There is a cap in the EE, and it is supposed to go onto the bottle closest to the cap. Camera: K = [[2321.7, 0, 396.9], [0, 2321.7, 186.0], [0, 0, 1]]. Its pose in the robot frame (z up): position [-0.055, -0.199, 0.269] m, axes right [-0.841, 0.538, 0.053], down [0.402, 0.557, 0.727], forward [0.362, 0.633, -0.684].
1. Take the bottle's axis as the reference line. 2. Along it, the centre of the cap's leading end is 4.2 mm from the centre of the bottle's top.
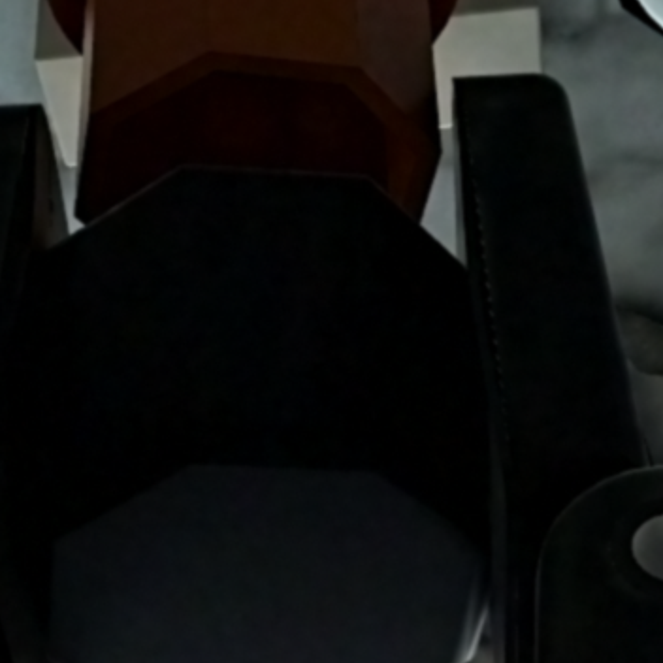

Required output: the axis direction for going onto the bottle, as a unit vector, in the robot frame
[0.00, 0.00, -1.00]
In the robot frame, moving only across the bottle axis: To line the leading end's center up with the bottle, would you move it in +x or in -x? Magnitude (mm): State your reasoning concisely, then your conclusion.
Move right ≈ 0.3 mm, along [-0.82, 0.57, 0.00]
Move away from the camera ≈ -6.6 mm, along [0.57, 0.82, 0.00]
x: 0.3 × -0.82 + -6.6 × 0.57 = -4.0 mm
Final answer: -x, 4.0 mm
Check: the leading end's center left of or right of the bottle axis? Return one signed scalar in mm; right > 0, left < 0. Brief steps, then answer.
Leading end at (253, 312), bottle at (256, 184)
Gap along the axis ≈ 4.2 mm
Pushed straight on, it lands at (252, 259)
Its miss has a component of 4.8 px left
Scale that way ≈ 16.85 px/mm
Offset = 4.8 / 16.85 = 0.3 mm
Final answer: -0.3
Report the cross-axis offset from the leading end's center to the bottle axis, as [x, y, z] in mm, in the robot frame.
[-4.0, -5.3, 0.0]
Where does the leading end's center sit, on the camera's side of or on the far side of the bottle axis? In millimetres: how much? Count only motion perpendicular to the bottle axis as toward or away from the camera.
Far side, 6.6 mm
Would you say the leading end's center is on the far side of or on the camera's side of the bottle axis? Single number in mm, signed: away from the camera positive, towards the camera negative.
+6.6
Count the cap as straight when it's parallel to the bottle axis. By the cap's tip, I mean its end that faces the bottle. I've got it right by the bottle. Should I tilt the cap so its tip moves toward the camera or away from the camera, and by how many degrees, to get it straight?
Tip toward the camera, 4°
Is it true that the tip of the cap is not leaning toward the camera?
Yes
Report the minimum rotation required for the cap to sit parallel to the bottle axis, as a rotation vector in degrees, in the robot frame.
[-3, 3, 0]
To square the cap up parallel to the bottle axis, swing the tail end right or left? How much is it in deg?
0°
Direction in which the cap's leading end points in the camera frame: [-0.06, -0.67, 0.74]
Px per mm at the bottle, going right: 17.1
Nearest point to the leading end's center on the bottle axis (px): (257, 237)
